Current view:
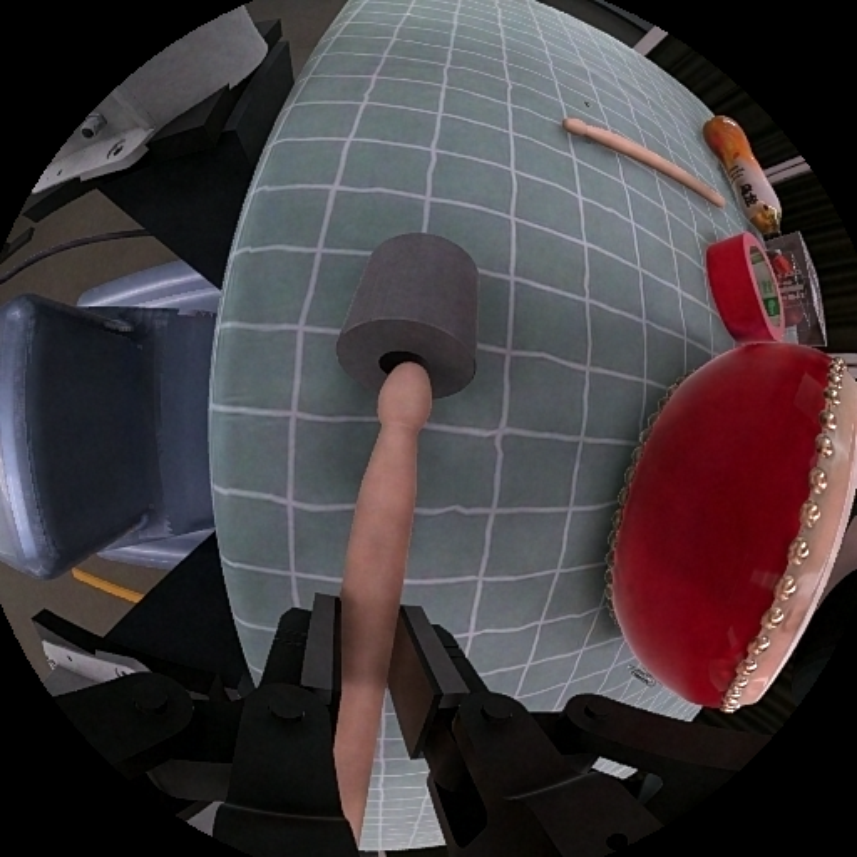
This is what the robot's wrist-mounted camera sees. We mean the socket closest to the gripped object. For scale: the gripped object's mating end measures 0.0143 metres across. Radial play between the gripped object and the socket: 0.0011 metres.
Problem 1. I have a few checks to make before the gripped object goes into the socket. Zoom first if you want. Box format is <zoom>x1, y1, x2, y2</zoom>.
<zoom>210, 230, 570, 590</zoom>
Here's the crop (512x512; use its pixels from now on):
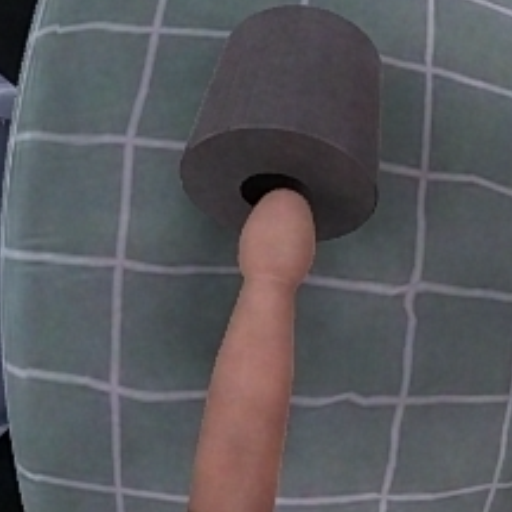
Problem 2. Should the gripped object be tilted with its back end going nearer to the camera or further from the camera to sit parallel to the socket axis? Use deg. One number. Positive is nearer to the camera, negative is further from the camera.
8
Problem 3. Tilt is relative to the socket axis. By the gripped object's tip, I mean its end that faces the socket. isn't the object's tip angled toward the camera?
yes
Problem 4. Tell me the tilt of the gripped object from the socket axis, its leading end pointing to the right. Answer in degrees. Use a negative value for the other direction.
1
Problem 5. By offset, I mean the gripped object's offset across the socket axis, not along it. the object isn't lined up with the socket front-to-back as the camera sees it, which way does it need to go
back, away from the camera
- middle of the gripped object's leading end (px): [287, 193]
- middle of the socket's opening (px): [276, 195]
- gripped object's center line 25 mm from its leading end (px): [263, 317]
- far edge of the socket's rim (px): [273, 214]
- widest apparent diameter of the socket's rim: 74 px
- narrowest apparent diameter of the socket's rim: 41 px
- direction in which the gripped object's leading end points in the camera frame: [0.16, -0.95, 0.26]
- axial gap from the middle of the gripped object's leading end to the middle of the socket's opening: 5.4 mm
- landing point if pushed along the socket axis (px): [291, 171]
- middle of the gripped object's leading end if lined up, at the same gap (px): [272, 215]
